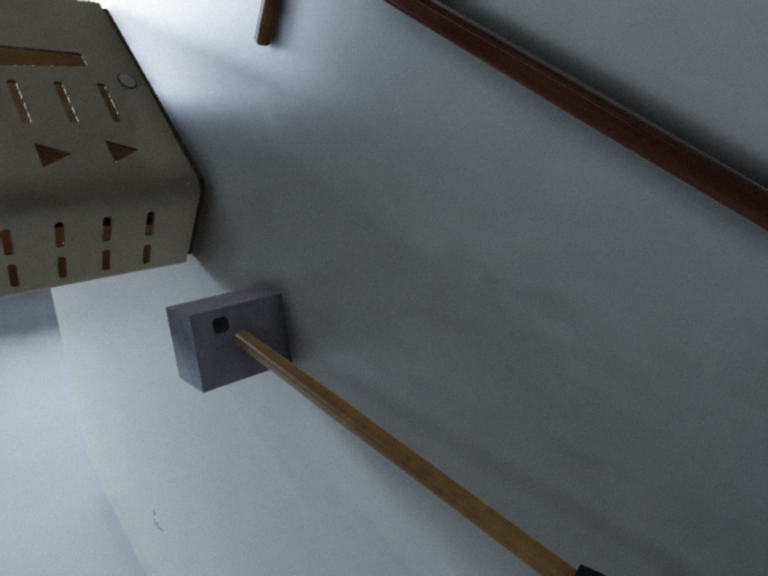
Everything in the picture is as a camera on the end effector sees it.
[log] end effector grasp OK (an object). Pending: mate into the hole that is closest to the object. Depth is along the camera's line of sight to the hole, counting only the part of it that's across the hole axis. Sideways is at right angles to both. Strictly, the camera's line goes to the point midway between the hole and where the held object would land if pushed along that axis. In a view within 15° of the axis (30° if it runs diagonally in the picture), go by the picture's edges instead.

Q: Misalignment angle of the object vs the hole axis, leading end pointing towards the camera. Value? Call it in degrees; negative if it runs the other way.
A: -2.1
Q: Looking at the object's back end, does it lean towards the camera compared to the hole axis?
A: yes
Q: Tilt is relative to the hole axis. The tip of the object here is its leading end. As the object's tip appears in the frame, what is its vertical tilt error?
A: Tip tilted up
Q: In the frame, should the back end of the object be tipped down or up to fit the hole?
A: up
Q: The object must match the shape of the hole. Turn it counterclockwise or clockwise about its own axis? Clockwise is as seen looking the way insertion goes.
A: clockwise
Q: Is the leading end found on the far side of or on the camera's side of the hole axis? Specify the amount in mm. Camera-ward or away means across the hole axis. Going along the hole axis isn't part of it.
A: far side, 6.1 mm
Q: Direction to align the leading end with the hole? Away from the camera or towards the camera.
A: towards
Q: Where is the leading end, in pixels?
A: [241, 337]
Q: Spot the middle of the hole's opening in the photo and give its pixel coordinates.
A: [220, 325]
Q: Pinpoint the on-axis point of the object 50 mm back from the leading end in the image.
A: [285, 369]
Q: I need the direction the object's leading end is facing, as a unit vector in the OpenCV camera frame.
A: [-0.56, -0.18, 0.81]
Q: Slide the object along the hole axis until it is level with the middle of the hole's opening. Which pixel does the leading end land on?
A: [230, 333]
